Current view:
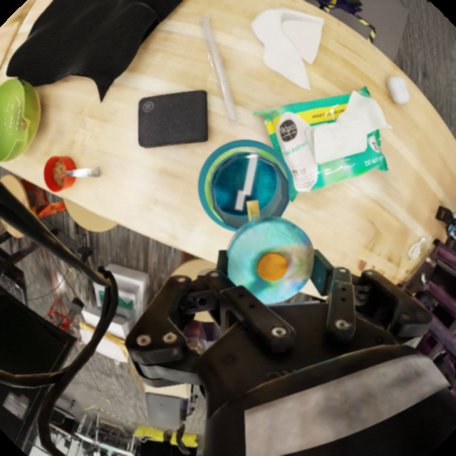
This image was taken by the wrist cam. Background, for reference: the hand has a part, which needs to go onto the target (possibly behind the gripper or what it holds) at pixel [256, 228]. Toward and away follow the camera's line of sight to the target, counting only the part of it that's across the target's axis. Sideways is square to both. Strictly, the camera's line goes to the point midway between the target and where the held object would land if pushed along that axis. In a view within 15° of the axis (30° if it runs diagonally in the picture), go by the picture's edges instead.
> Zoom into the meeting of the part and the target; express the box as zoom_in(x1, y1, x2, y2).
zoom_in(160, 170, 320, 330)
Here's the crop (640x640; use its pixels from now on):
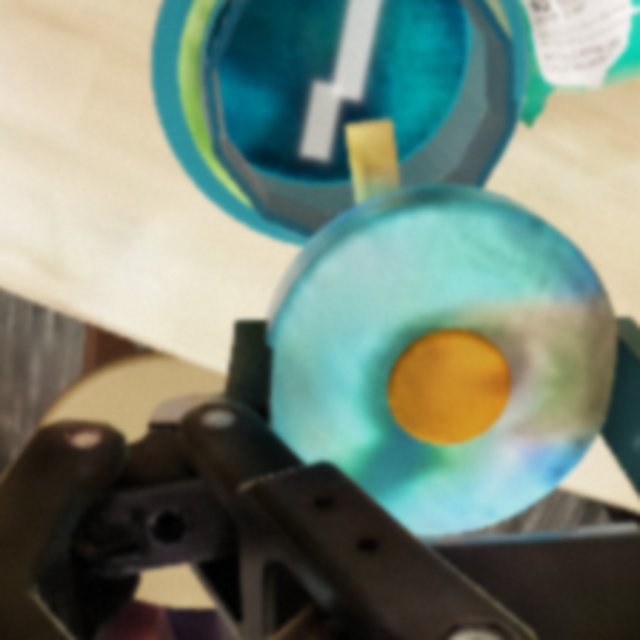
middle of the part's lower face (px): (433, 352)
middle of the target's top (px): (384, 235)
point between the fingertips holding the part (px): (431, 357)
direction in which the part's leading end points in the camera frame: [0.01, -0.21, 0.98]
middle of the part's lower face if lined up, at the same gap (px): (389, 246)
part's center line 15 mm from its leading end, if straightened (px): (449, 390)
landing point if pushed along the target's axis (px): (427, 338)
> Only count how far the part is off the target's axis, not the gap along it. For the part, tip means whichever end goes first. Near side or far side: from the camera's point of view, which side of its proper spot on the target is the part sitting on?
Far side
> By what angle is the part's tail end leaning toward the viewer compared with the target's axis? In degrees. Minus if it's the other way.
7
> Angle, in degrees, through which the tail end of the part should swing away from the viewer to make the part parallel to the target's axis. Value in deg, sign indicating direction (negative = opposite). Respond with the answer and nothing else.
7
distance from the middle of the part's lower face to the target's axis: 25 mm
